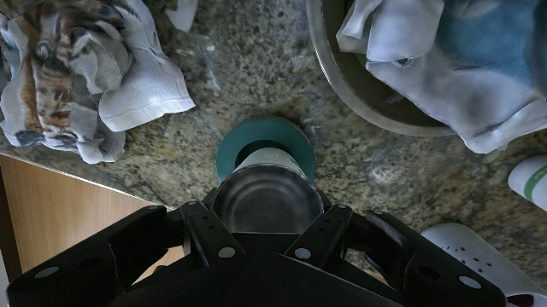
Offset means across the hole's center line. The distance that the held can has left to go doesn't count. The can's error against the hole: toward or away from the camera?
Away
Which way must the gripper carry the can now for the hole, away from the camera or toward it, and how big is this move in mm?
Toward the camera, 5.4 mm.
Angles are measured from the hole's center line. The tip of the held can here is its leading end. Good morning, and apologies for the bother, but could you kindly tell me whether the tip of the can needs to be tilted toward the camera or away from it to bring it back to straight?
Toward
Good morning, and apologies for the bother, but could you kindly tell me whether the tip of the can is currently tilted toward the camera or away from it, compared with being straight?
Away
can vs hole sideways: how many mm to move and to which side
7.0 mm, left
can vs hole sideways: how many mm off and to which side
7.0 mm, right
